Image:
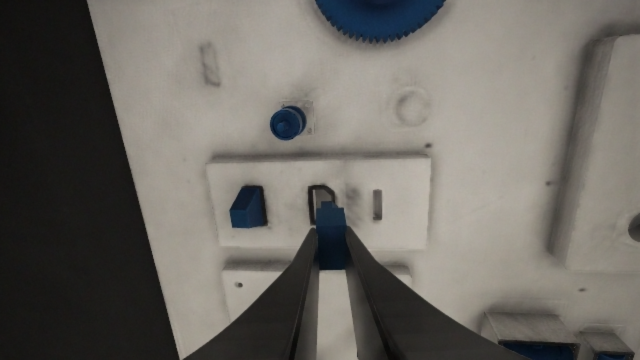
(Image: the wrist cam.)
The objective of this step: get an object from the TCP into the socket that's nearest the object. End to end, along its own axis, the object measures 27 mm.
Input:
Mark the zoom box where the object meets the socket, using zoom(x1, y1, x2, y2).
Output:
zoom(280, 180, 380, 280)
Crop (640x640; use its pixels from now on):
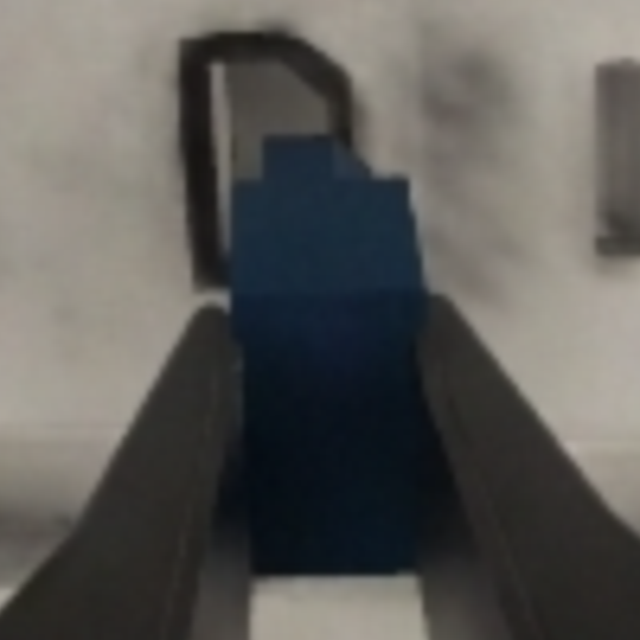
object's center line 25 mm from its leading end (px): x=330, y=424
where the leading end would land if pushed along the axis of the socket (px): x=335, y=160
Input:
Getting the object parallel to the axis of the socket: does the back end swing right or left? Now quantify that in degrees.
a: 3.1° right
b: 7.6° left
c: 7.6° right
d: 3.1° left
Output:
b
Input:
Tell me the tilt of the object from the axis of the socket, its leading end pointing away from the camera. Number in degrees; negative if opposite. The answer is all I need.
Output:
-1.3
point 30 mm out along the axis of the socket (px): x=220, y=338
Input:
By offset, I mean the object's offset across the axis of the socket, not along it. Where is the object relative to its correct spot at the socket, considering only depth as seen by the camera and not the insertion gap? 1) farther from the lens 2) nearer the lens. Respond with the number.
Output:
2
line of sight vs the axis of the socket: 24.2°
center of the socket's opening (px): x=272, y=164
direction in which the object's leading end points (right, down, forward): [0.00, -0.37, 0.93]
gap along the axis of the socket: 14.3 mm
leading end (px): x=318, y=234
